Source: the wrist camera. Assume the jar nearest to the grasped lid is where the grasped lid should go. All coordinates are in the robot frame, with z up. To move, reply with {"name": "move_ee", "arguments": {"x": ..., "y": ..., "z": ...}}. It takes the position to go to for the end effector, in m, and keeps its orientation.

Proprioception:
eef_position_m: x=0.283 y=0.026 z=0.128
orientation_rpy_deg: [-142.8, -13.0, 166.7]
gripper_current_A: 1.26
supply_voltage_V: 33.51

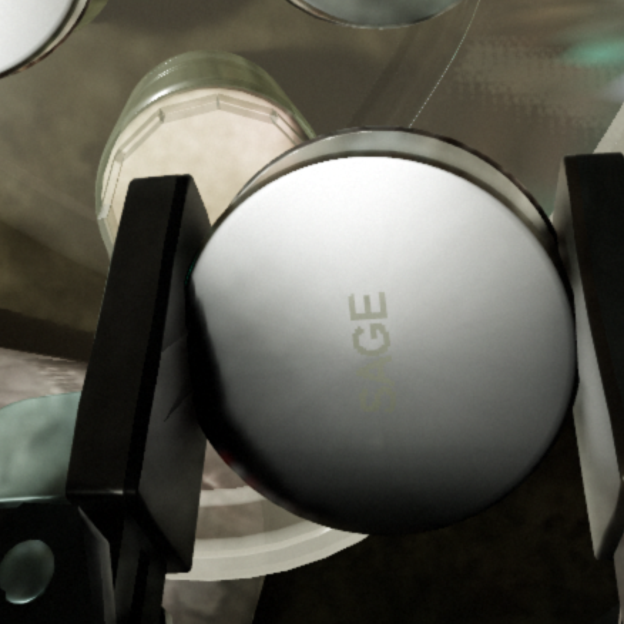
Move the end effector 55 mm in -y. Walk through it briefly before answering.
Now at x=0.283 y=0.026 z=0.128
Move by x=0.000 y=-0.055 z=0.000
x: 0.283 + 0.000 = 0.283
y: 0.026 - 0.055 = -0.029
z: 0.128 + 0.000 = 0.128
=> {"name": "move_ee", "arguments": {"x": 0.283, "y": -0.029, "z": 0.128}}
